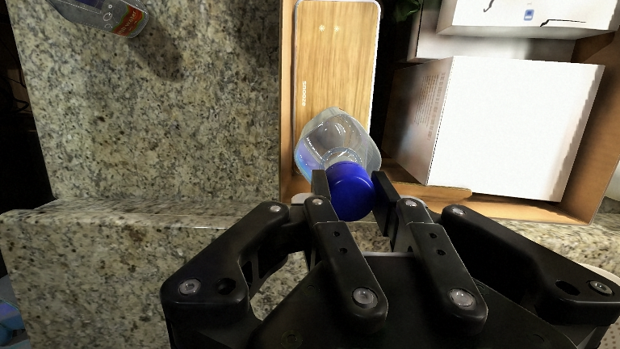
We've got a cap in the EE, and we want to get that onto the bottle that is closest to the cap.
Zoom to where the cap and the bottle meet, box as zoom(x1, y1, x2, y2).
zoom(290, 120, 390, 220)
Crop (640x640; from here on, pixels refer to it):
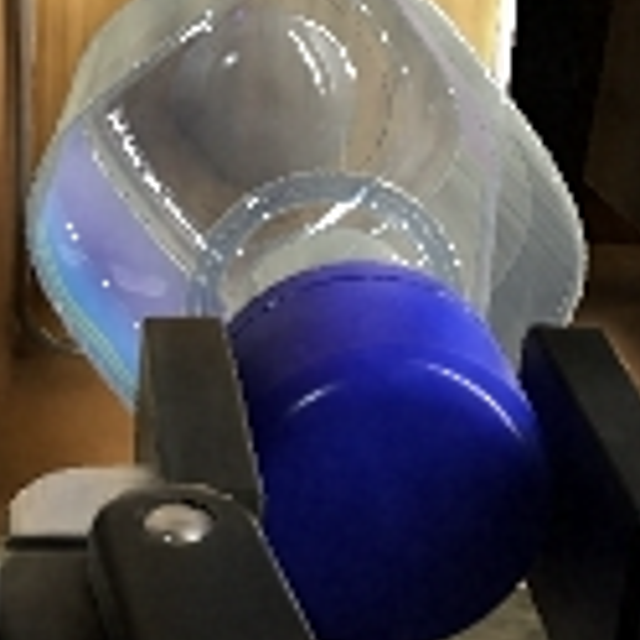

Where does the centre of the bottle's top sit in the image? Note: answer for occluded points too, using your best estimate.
(341,364)

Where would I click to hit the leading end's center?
(349,408)

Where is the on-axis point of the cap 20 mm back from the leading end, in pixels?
(385,509)

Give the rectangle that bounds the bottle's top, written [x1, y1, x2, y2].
[219, 245, 463, 479]

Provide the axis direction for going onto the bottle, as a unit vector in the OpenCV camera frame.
[0.02, -0.28, 0.96]

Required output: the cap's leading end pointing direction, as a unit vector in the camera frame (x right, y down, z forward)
[-0.04, -0.40, 0.91]

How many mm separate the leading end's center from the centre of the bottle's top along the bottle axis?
14.3 mm

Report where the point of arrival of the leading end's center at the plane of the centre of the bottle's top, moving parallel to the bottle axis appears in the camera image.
(337,365)

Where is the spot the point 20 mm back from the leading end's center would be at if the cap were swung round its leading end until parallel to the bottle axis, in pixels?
(371,482)

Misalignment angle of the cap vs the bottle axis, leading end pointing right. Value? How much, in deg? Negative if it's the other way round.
-1

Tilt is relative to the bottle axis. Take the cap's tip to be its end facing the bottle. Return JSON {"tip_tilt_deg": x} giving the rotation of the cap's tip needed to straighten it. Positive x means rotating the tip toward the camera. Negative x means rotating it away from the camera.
{"tip_tilt_deg": -8}

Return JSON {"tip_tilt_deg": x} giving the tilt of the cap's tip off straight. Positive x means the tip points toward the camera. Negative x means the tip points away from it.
{"tip_tilt_deg": 8}

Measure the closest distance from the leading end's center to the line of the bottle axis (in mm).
0.4 mm
